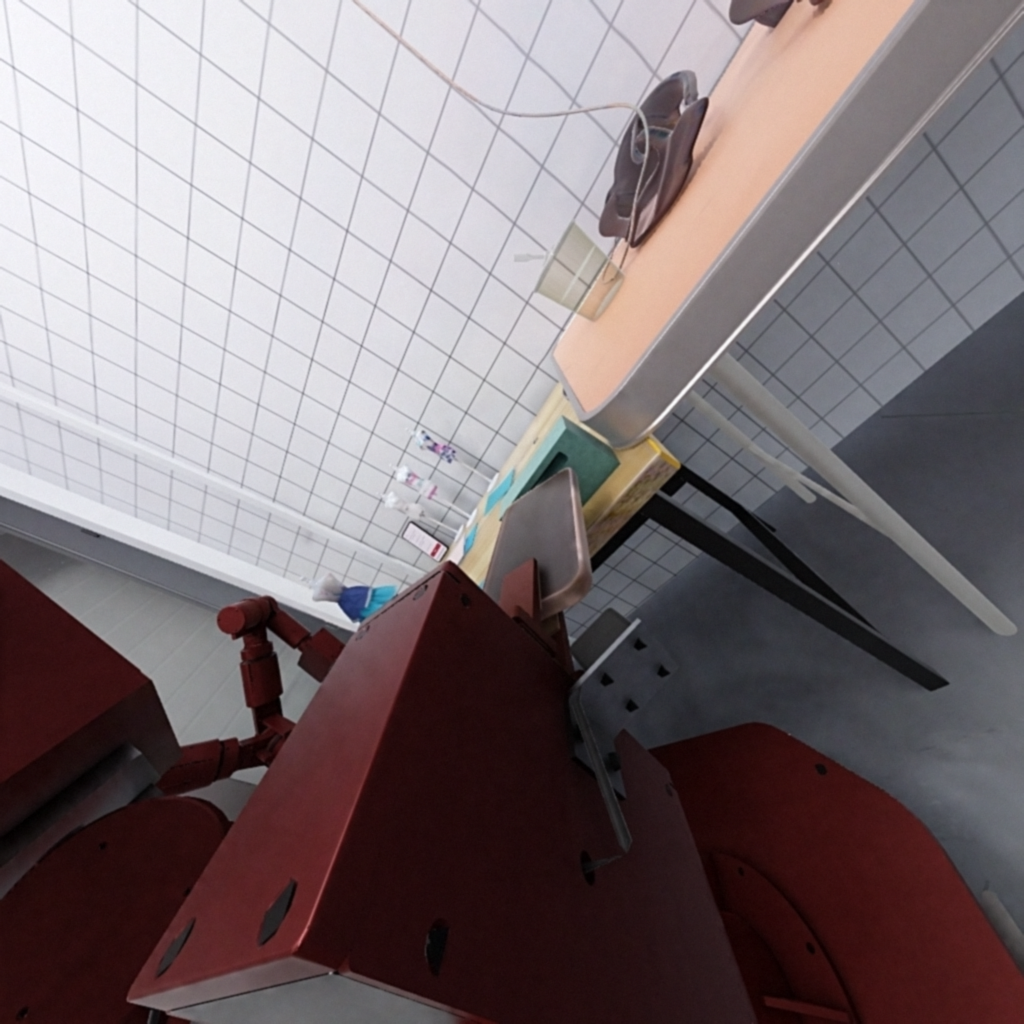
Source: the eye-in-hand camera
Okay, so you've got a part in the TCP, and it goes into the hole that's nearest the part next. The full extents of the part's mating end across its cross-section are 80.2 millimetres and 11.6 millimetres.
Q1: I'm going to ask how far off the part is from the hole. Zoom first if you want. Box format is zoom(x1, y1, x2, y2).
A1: zoom(450, 390, 650, 590)
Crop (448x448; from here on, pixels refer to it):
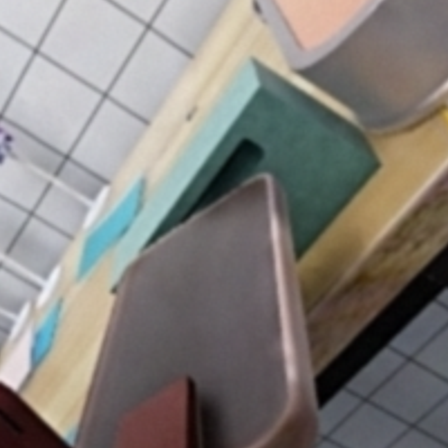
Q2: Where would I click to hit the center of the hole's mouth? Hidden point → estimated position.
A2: (202, 214)
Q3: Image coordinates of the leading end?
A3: (200, 225)
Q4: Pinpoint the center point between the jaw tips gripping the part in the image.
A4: (180, 428)
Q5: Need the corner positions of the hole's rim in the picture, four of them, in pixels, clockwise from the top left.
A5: (244, 136), (268, 151), (165, 284), (143, 272)
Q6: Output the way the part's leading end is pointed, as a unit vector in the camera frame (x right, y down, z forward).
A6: [0.12, -0.48, 0.87]
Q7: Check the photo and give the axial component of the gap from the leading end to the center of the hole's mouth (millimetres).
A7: 16 mm
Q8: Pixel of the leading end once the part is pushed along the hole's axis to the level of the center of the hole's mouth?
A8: (199, 208)
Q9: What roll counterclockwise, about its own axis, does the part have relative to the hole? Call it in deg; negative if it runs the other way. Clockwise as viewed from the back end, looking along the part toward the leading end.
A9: -18.8
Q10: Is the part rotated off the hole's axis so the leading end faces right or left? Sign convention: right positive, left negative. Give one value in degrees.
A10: 4.0
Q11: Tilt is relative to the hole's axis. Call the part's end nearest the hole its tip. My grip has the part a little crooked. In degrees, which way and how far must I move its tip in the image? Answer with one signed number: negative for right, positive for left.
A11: 4.0°
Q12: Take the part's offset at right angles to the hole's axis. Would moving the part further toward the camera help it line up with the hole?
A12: No
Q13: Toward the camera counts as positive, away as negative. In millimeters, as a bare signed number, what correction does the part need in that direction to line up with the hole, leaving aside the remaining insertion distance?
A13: -3
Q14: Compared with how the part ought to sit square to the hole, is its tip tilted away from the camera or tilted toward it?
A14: Away from the camera
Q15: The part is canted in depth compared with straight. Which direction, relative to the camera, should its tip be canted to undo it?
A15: Toward the camera
